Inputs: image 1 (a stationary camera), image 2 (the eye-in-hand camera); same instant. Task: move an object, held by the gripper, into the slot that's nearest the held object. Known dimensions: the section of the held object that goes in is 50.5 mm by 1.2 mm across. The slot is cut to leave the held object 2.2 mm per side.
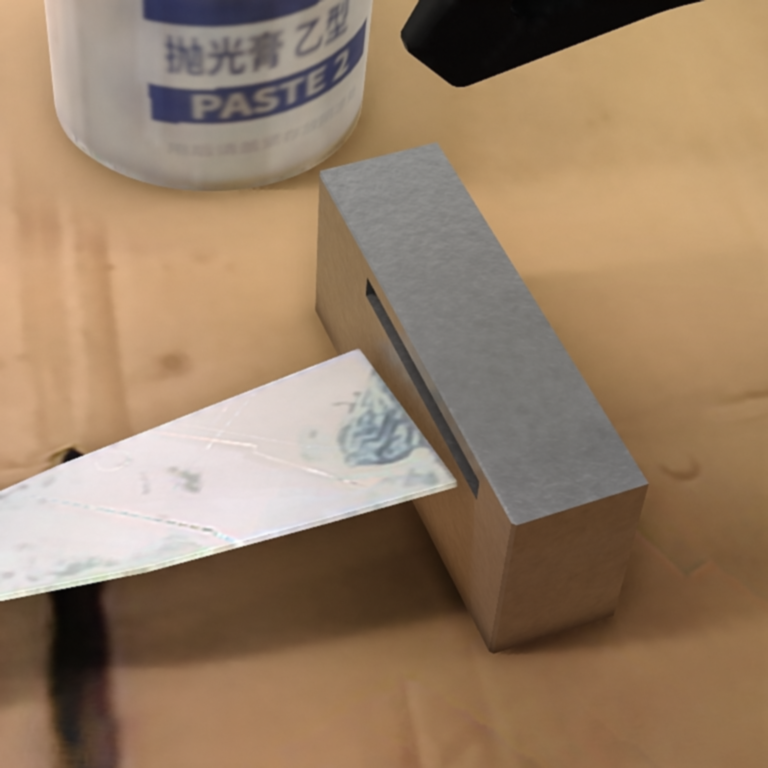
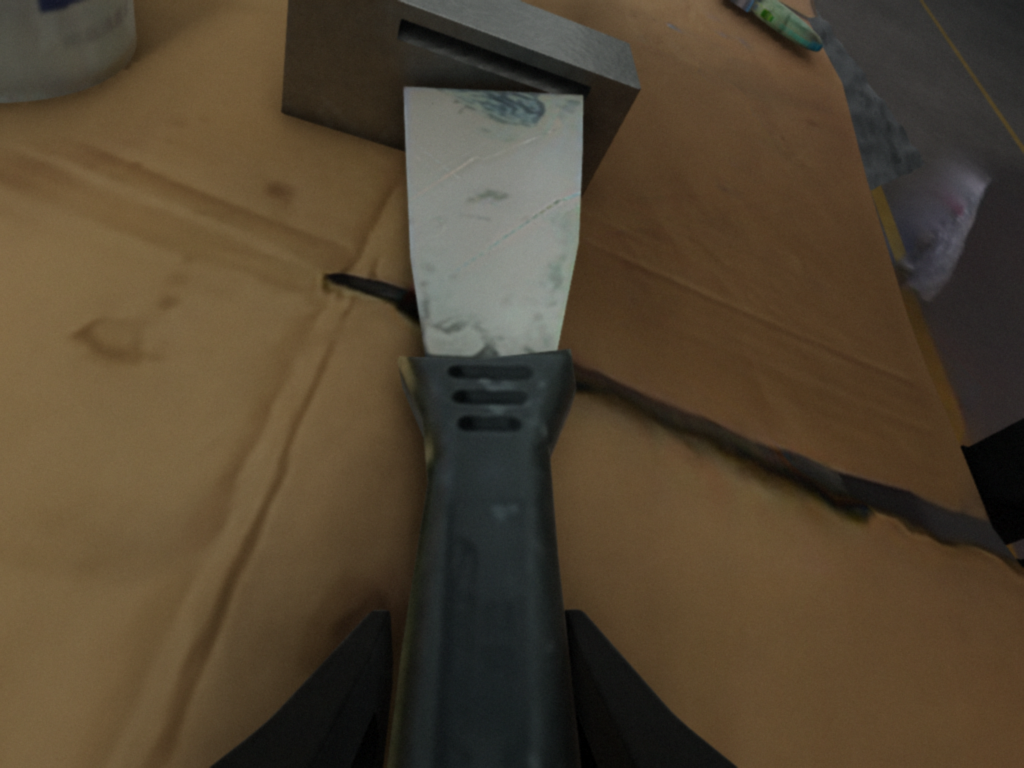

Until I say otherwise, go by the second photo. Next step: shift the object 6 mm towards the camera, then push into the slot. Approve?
Not yet. Tilt the object's back end 3° towards the camera, pivoting on its leading end. Turn it 17° clockwise, as seen from its back end. Then make that move, and guide it straight in.
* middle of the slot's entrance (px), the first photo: [419, 384]
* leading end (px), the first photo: [406, 413]
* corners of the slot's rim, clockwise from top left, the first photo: [367, 277], [479, 482], [476, 500], [365, 295]
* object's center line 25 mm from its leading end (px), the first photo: [286, 452]
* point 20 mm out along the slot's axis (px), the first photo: [323, 411]
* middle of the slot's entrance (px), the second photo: [497, 64]
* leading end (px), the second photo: [493, 92]
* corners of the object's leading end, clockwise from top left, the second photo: [403, 86], [583, 94], [582, 98], [403, 90]
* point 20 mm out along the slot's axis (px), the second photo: [497, 103]
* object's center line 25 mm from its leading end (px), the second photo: [492, 147]
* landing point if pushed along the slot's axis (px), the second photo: [493, 86]
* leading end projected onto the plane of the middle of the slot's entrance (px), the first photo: [419, 409]

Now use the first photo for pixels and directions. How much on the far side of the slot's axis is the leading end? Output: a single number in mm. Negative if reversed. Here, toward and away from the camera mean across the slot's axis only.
5
